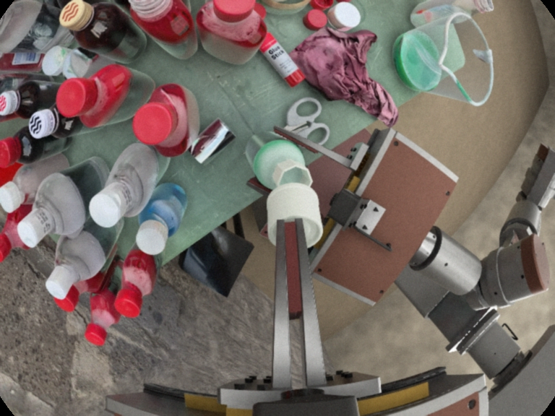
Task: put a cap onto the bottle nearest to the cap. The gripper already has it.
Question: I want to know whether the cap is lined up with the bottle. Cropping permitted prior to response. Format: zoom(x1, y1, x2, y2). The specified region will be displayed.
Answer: zoom(210, 140, 330, 260)
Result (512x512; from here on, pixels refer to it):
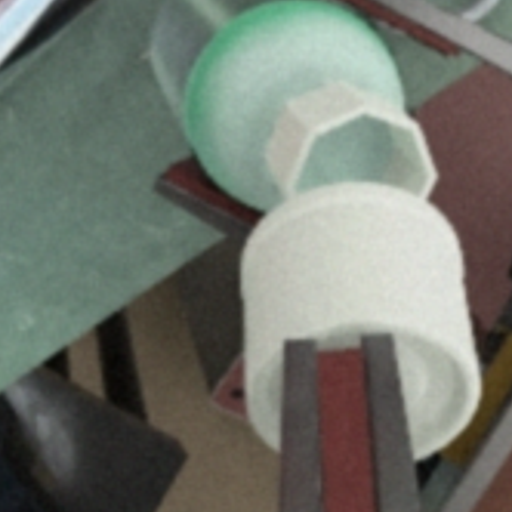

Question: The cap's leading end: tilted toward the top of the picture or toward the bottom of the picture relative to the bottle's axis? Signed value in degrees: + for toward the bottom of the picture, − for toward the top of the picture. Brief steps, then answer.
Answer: Leading end at (350, 264)
10 mm back along its center line: (355, 313)
If it were straight, that would be at (372, 294)
The difference has a component of 20.1 px toward the bottom of the picture
At about 6.69 px/mm, that's 20.1 / 6.69 = 3.0 mm
Its back end leans asin(3.0 / 10) = 17° that way, so its leading end points toward the top of the picture
Answer: -17

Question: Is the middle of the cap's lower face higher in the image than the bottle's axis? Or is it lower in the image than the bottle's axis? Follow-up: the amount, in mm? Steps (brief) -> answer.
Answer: Leading end at (350, 264), bottle at (363, 181)
Gap along the axis ≈ 22.5 mm
Pushed straight on, it lands at (310, 208)
Its miss has a component of 23.1 px toward the bottom of the picture
Scale that way ≈ 5.77 px/mm
Offset = 23.1 / 5.77 = 4.0 mm
Answer: Lower, 4.0 mm

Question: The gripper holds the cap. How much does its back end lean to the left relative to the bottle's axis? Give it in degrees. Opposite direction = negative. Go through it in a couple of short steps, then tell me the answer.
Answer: Leading end at (350, 264)
10 mm back along its center line: (355, 313)
If it were straight, that would be at (372, 294)
The difference has a component of 14.4 px to the left
At about 7.17 px/mm, that's 14.4 / 7.17 = 2.0 mm
Its back end leans asin(2.0 / 10) = 12° that way, so its leading end points to the right
Answer: 12

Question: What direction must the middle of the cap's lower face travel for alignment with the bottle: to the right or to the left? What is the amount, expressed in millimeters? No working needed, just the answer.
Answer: Right, 8.8 mm

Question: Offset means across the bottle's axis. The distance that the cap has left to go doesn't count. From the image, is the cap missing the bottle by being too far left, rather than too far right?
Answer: Yes
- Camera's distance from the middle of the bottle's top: 16.1 cm
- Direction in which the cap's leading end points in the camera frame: [-0.02, -0.69, 0.73]
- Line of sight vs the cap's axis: 42°
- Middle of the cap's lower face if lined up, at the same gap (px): (410, 232)
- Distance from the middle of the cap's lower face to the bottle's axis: 9.7 mm
